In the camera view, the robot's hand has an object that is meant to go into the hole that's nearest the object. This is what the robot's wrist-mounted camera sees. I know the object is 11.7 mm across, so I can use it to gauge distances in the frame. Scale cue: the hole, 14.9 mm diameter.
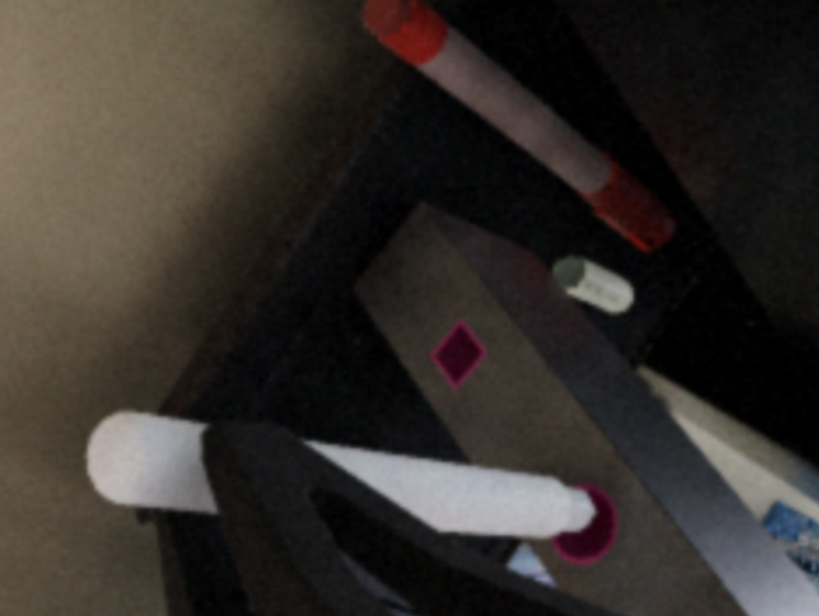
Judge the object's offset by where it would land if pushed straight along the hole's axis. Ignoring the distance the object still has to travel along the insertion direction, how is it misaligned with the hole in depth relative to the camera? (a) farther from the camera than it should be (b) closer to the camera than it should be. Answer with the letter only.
b
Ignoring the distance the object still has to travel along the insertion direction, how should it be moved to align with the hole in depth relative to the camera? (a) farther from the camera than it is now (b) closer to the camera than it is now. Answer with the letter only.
a
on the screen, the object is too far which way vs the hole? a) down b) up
b
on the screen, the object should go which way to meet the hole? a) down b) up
a
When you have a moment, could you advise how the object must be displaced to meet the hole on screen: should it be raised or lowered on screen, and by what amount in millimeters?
Lowered, 2.8 mm
